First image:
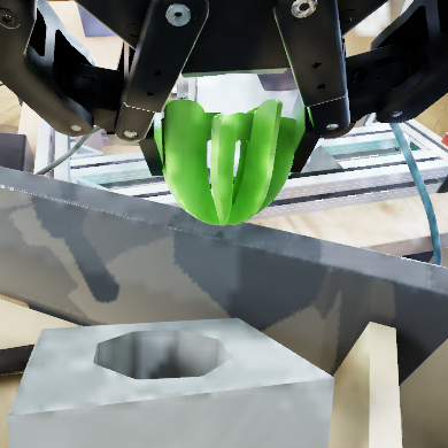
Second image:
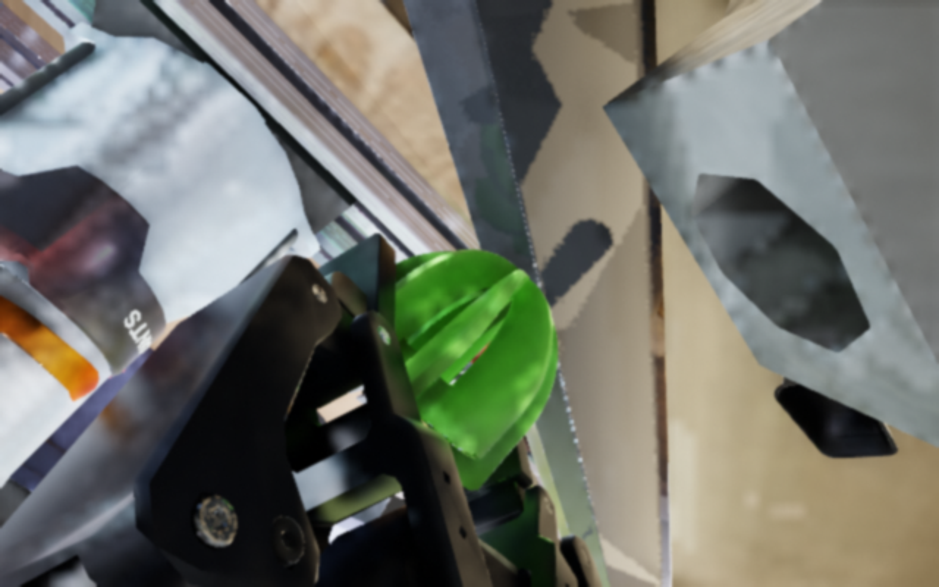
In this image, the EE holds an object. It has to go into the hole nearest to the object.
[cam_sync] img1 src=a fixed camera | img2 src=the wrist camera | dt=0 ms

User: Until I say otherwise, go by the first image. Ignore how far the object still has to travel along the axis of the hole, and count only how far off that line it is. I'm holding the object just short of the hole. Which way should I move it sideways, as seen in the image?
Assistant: Left.
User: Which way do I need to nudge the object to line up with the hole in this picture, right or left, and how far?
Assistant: Left, 25 mm
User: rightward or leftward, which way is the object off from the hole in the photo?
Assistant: rightward
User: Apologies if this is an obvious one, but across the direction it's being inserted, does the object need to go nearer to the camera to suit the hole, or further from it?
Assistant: nearer
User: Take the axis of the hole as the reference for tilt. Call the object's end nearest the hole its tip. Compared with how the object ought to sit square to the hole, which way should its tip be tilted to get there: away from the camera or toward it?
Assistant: Toward it
